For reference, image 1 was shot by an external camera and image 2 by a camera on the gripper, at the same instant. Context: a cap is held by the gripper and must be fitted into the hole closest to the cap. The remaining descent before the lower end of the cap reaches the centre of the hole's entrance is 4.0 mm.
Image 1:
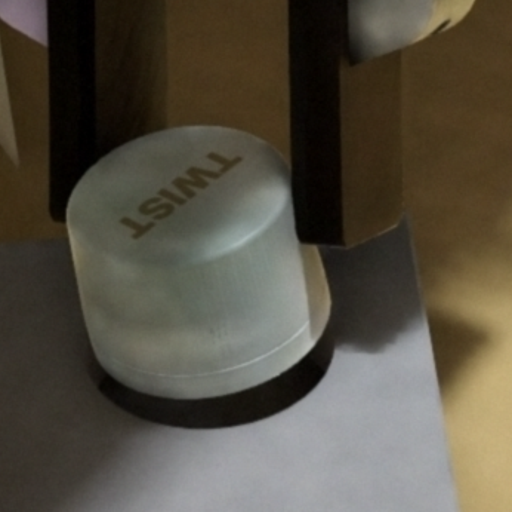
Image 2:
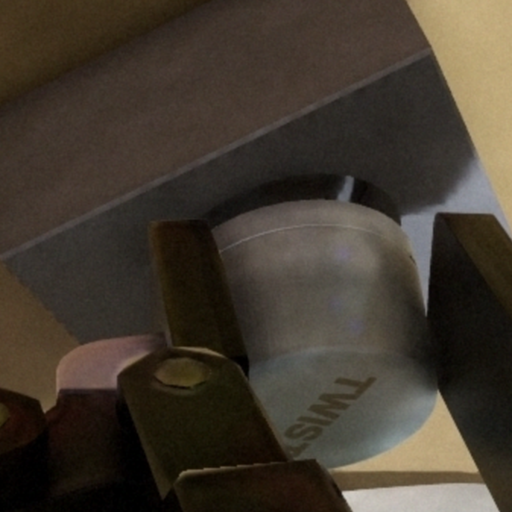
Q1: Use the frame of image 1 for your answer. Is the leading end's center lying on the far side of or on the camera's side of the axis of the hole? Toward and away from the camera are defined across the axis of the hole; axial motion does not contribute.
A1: far side

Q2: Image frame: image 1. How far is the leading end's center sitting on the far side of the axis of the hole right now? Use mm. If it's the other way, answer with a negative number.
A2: 1

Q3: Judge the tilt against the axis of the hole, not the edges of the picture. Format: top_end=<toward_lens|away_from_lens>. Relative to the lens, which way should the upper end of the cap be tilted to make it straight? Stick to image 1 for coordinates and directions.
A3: top_end=toward_lens

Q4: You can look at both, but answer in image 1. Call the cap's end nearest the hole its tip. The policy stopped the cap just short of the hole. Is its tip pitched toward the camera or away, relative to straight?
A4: Its tip is pitched toward the camera.

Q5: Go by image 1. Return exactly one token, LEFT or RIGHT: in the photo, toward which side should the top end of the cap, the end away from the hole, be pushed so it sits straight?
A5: RIGHT

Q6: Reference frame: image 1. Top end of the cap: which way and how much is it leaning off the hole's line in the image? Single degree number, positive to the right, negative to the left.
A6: -7°
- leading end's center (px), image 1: (210, 318)
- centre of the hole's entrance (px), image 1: (209, 344)
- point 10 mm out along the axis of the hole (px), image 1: (205, 287)
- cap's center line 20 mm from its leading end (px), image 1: (182, 201)
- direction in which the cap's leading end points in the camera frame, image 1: [0.16, 0.76, 0.63]
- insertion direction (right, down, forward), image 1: [0.03, 0.76, 0.65]
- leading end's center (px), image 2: (293, 275)
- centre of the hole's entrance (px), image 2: (283, 256)
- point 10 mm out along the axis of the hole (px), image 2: (305, 314)
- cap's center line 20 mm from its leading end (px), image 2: (319, 403)
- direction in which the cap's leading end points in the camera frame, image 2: [-0.08, -0.73, 0.68]
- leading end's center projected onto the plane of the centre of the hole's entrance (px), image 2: (284, 252)
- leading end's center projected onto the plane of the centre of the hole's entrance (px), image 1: (212, 340)

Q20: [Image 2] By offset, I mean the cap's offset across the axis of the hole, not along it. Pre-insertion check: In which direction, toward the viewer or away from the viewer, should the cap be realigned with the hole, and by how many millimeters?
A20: Away from the viewer, 1 mm

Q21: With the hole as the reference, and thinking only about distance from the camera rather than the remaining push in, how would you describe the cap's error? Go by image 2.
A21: Closer to the camera than the target
